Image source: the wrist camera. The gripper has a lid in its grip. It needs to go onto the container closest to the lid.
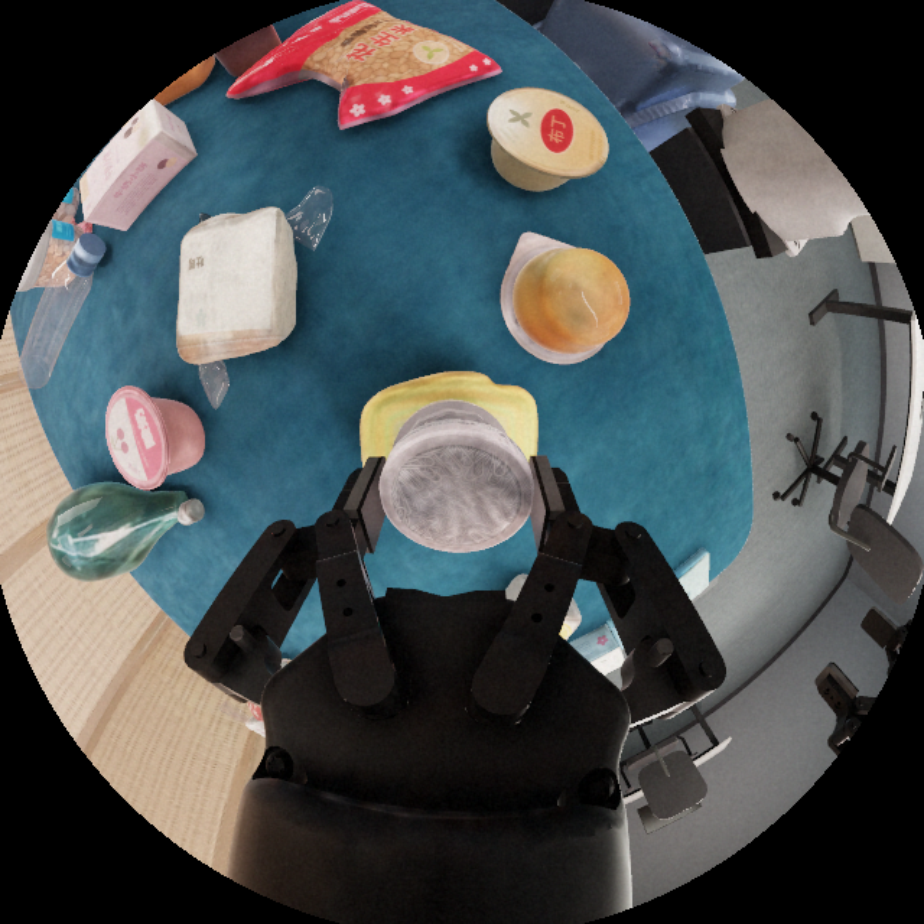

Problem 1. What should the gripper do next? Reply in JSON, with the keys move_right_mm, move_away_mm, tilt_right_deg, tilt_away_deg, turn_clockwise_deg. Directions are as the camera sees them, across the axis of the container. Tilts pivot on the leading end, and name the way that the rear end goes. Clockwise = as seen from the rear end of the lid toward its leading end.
{"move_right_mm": 0.4, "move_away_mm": 0.9, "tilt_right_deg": 10, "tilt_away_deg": -11, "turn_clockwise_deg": 0}
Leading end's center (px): x=457, y=486
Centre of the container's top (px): x=453, y=467
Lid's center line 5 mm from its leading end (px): x=456, y=494
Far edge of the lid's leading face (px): x=471, y=537
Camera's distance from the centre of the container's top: 16.0 cm
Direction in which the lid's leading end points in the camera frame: [0.03, -0.54, 0.84]
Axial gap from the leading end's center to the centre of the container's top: 24.4 mm
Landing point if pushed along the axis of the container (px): x=452, y=466
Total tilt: 15°
